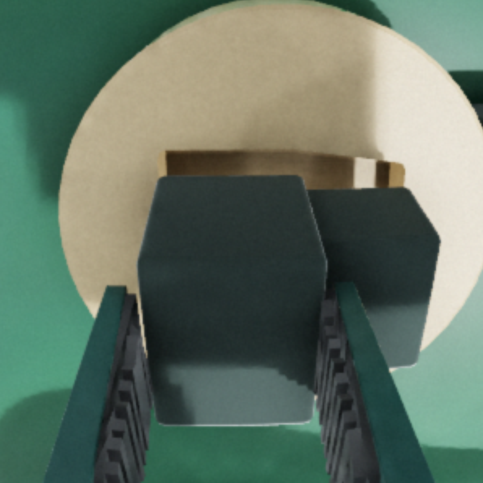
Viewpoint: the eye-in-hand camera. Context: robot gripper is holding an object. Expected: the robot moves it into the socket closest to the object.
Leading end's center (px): (284, 254)
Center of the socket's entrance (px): (282, 236)
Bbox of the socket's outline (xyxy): [158, 149, 404, 312]
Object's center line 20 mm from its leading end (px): (292, 300)
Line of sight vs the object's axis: 33°
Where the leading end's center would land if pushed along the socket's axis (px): (281, 235)

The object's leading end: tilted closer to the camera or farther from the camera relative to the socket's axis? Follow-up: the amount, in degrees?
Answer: 5° closer

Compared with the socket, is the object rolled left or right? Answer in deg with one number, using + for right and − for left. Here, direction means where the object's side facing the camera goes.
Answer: 1

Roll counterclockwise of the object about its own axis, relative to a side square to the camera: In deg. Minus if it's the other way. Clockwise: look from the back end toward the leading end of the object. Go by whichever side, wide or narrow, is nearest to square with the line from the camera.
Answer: -10
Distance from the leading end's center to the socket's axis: 0 mm
